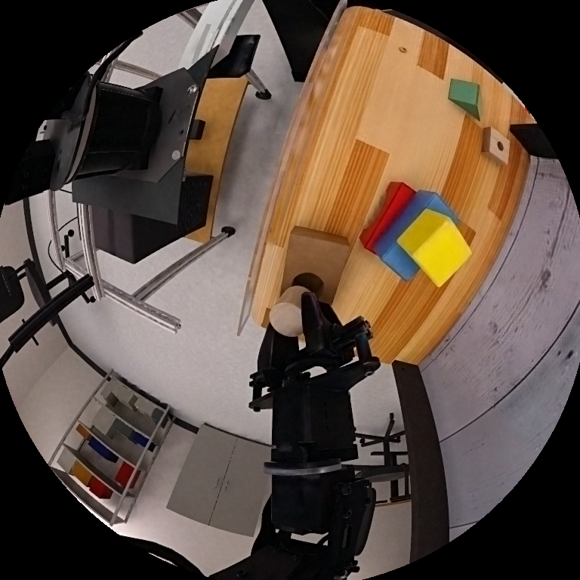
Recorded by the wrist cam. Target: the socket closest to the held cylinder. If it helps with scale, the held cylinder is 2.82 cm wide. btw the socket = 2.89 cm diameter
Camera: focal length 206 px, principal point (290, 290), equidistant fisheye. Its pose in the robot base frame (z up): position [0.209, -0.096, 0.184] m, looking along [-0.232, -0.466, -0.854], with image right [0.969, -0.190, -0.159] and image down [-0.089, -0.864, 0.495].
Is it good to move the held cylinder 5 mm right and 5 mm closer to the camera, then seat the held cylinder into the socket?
Not yet. Swing the held cylinder's rear end 9 deg right and 4 deg farther from the camera, pivoting on its leading end. Then make that move, and slide it straight in.
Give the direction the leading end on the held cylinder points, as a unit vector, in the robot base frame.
[0.13, -0.11, -0.99]
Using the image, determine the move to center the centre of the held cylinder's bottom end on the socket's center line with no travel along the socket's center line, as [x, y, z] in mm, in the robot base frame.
[6.0, 3.0, 0.0]
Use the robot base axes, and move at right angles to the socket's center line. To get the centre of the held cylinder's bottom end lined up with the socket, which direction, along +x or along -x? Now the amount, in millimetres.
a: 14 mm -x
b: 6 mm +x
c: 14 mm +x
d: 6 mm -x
b
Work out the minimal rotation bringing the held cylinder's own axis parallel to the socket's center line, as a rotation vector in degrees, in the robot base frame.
[6, 8, 0]
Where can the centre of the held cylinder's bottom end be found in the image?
(299, 301)
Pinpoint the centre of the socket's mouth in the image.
(307, 287)
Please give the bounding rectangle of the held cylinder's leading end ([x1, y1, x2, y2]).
[283, 285, 316, 316]
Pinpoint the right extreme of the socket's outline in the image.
(323, 290)
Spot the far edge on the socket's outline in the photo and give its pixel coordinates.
(304, 301)
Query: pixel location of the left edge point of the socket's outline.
(291, 284)
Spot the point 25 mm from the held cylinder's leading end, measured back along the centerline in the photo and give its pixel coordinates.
(289, 317)
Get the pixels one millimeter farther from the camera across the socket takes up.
1.0
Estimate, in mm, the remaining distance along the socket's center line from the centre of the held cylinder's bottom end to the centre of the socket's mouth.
17 mm
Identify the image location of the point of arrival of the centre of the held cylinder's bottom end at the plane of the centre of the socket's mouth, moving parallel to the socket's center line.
(301, 291)
